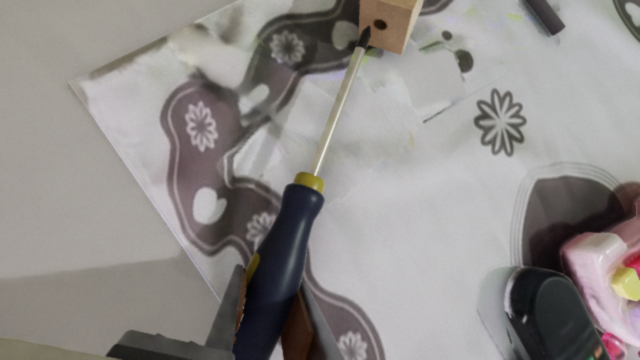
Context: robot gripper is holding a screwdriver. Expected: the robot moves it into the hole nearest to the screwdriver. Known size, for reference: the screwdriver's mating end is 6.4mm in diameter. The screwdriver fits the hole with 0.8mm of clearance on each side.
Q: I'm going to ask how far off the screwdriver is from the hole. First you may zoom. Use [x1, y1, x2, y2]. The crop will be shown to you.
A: [350, 0, 450, 100]
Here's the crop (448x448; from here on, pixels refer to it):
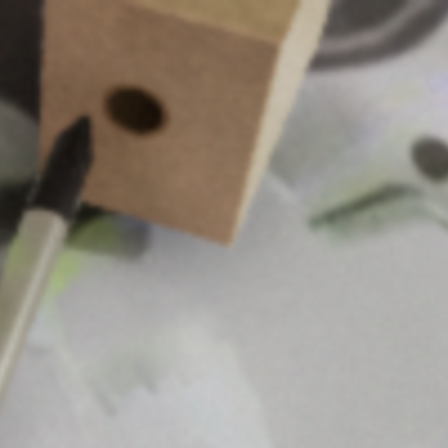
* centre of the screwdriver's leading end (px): (85, 118)
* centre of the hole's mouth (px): (135, 111)
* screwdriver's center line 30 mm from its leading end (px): (13, 308)
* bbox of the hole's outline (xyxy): [108, 88, 163, 132]
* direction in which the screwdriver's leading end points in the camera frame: [0.35, -0.92, 0.19]
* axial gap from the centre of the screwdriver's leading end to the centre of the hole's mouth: 6.4 mm
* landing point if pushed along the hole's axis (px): (102, 80)
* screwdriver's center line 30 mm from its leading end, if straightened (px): (1, 305)

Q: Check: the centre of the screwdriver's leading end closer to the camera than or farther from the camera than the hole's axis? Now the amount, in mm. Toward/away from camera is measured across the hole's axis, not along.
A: closer, 2.6 mm

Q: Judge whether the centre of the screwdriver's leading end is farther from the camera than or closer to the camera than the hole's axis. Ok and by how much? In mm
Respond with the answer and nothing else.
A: closer, 2.6 mm
